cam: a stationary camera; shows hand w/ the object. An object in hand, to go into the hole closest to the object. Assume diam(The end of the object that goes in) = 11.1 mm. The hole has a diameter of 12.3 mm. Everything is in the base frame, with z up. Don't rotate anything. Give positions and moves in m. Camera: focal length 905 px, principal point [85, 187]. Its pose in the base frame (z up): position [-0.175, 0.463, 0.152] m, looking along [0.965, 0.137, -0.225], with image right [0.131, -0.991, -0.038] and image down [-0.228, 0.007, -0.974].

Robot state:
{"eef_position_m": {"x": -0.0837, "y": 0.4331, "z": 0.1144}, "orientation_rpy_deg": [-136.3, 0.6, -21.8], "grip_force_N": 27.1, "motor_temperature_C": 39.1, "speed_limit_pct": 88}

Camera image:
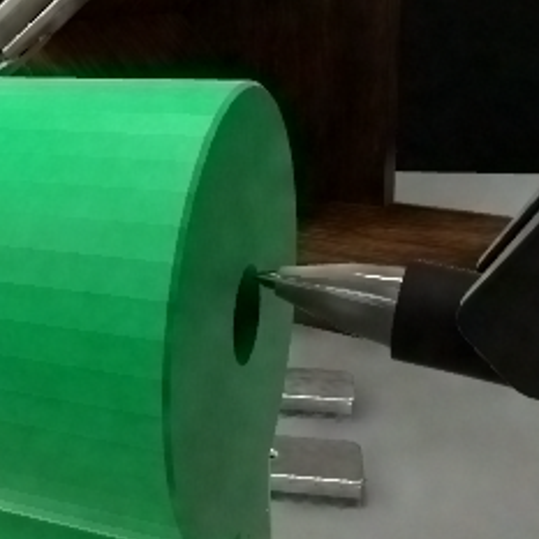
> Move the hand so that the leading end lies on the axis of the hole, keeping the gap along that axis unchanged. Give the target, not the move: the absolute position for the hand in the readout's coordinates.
{"x": -0.0826, "y": 0.4328, "z": 0.1091}

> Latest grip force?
27.1 N
